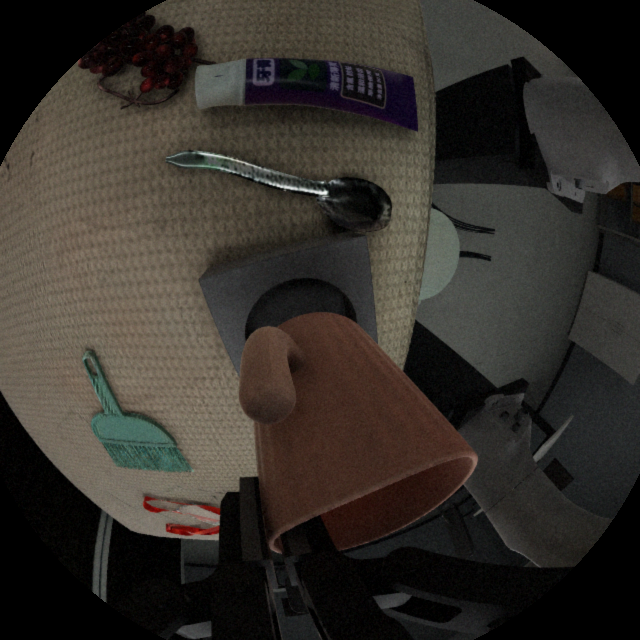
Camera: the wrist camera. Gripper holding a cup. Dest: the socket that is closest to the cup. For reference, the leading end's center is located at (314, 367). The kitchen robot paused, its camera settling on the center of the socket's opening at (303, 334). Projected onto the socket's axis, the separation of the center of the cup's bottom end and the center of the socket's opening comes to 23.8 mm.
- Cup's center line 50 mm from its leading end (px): (340, 429)
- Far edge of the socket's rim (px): (318, 375)
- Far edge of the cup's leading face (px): (328, 404)
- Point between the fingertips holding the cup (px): (266, 504)
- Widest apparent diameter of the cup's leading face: 120 px
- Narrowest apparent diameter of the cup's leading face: 95 px
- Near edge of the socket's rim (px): (284, 281)
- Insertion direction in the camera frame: [-0.24, -0.42, 0.88]
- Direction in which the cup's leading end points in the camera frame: [-0.26, -0.42, 0.87]
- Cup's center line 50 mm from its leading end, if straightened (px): (338, 429)
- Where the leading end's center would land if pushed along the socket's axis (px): (306, 347)

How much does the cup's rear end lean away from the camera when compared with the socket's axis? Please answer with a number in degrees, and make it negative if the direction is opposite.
0.8

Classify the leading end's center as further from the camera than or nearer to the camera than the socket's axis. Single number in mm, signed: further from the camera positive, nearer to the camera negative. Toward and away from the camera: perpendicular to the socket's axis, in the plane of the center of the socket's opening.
10.6

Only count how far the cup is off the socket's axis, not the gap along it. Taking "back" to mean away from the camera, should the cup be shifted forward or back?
forward
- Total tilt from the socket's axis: 1.4°
